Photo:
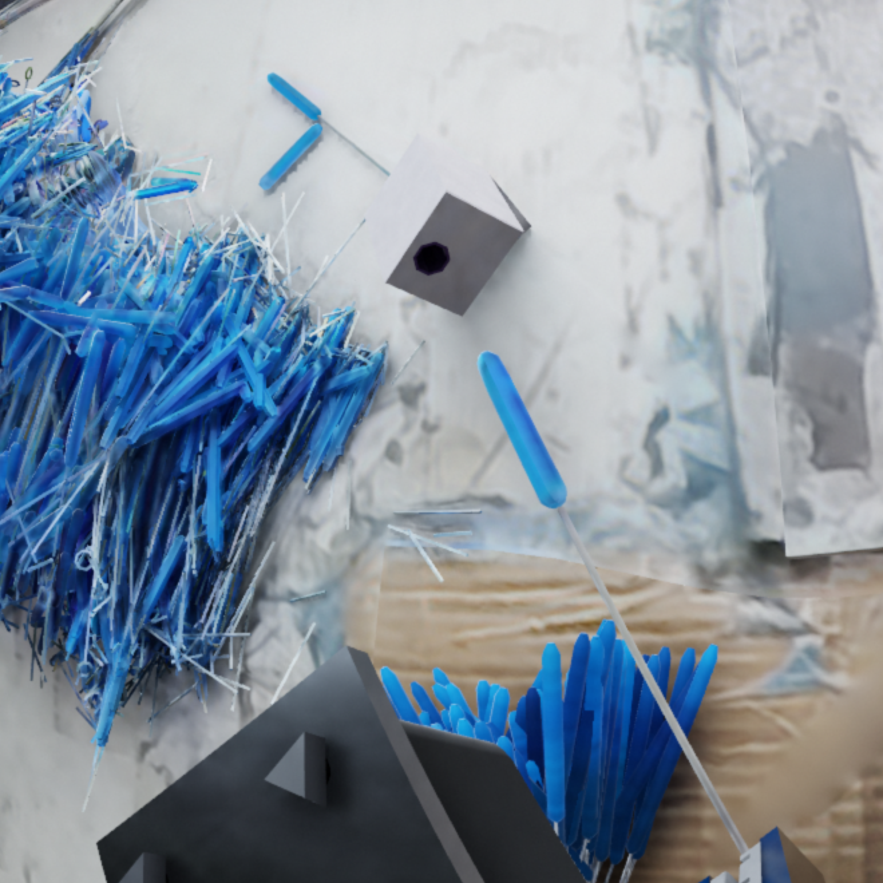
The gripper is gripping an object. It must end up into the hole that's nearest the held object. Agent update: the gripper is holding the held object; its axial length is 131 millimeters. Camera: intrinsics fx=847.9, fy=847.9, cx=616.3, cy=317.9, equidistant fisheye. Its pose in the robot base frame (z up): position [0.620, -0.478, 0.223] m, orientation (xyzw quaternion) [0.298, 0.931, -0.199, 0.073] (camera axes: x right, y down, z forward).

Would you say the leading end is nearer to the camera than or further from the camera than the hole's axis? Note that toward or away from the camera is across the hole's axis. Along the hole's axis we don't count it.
Further
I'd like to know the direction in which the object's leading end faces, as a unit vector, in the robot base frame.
[-0.02, -0.97, -0.26]
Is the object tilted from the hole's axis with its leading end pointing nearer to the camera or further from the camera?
Nearer
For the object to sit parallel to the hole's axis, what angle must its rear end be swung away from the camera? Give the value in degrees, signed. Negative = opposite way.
-9.1
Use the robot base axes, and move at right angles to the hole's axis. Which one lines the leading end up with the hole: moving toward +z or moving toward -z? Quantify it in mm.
5 mm +z
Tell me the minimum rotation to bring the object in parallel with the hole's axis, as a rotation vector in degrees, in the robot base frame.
[9, -1, 1]
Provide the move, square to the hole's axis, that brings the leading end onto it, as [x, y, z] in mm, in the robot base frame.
[1.3, -2.1, 4.7]
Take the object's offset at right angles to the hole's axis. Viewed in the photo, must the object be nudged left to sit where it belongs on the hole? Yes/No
Yes
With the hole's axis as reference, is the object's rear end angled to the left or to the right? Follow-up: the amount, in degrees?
1.3 deg right
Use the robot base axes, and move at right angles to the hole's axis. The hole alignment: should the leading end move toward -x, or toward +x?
+x
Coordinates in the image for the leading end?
(484, 355)
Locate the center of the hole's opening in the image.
(431, 258)
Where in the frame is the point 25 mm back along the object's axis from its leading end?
(523, 434)
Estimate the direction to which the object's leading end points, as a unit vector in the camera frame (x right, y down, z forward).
[-0.42, -0.65, 0.63]
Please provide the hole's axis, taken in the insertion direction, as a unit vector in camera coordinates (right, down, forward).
[-0.38, -0.55, 0.75]
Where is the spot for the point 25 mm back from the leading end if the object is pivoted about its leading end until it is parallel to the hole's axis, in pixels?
(516, 424)
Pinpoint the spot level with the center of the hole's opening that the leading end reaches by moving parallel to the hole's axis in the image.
(446, 268)
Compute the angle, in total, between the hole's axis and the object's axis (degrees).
9.2
